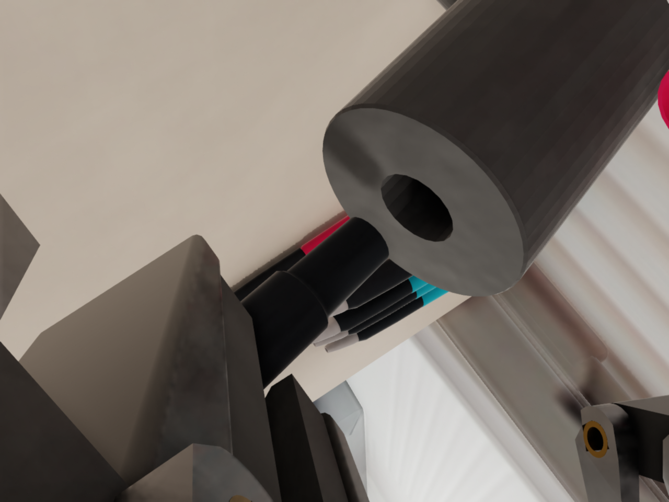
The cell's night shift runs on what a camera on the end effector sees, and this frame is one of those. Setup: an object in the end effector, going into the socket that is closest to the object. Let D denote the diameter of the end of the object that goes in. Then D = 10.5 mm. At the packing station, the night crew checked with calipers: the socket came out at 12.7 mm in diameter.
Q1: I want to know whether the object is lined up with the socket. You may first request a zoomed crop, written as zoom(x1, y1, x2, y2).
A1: zoom(220, 90, 490, 360)
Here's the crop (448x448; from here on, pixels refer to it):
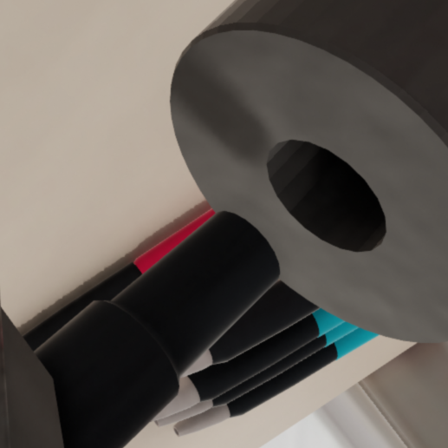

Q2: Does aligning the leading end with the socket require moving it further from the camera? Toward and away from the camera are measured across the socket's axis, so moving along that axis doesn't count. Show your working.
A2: Leading end at (245, 248), socket at (325, 197)
Gap along the axis ≈ 8.1 mm
Pushed straight in, it lands at (299, 188)
Its miss has a component of 10.8 px further from the camera
Scale that way ≈ 5.9 px/mm
Offset = 10.8 / 5.9 = 1.8 mm
So: No

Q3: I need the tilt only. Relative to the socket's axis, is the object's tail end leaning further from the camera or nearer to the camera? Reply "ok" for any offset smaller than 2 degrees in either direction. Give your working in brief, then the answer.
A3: If it were straight, the object would be seen about 63° from end-on
It's seen about 62° from end-on
Its tail end leans 63 - 62 = 1° nearer to the camera, so its leading end points further from the camera
So: ok

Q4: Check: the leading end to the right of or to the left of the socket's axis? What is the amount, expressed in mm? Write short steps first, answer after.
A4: Leading end at (245, 248), socket at (325, 197)
Gap along the axis ≈ 8.1 mm
Pushed straight in, it lands at (299, 188)
Its miss has a component of 24.4 px to the left
Scale that way ≈ 11.25 px/mm
Offset = 24.4 / 11.25 = 2.2 mm
So: Left, 2.2 mm

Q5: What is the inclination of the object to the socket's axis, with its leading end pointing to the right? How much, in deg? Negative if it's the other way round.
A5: 5

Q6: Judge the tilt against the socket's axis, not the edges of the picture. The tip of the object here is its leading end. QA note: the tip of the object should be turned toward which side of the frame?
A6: Left

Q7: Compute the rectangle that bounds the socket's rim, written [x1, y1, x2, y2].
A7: [267, 140, 385, 251]

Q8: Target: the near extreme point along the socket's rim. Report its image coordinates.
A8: (352, 167)

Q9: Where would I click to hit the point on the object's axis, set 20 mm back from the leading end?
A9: (81, 397)

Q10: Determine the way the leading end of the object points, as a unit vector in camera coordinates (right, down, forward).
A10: [0.68, -0.60, 0.43]

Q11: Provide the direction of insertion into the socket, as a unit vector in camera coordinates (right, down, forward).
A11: [0.62, -0.66, 0.42]

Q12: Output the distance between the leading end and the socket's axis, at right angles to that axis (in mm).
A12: 2.8 mm
